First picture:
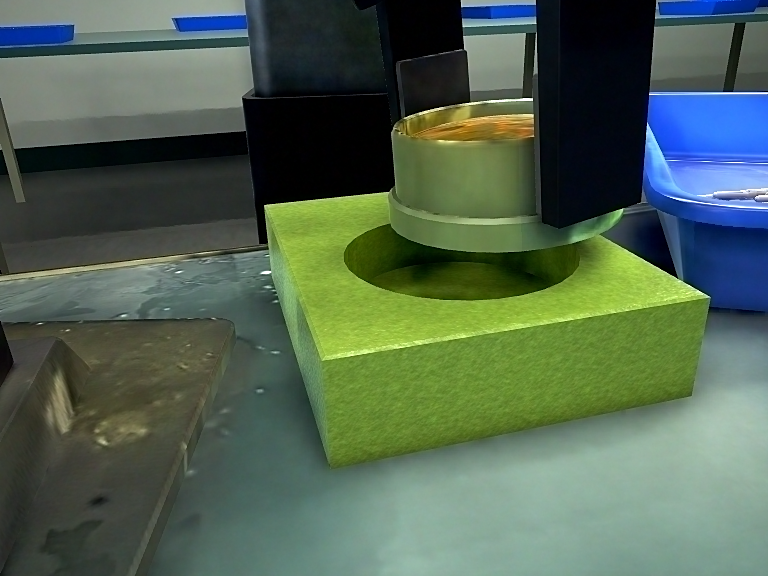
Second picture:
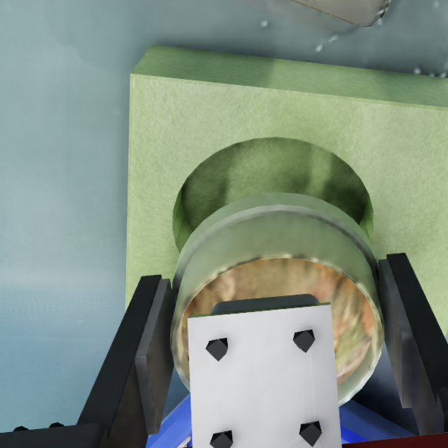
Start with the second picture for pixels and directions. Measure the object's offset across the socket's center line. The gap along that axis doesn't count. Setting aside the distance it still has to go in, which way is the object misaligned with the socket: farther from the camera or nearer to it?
Farther
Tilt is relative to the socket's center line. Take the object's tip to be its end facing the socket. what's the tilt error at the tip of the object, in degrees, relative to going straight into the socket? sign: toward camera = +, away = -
-4°
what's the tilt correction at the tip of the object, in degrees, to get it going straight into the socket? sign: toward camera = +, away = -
+4°
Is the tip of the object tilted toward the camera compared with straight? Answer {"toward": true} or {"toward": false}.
{"toward": false}
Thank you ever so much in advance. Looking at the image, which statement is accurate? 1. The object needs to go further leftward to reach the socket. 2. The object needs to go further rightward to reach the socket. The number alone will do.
1
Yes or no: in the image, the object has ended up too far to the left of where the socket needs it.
No
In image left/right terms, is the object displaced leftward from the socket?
No
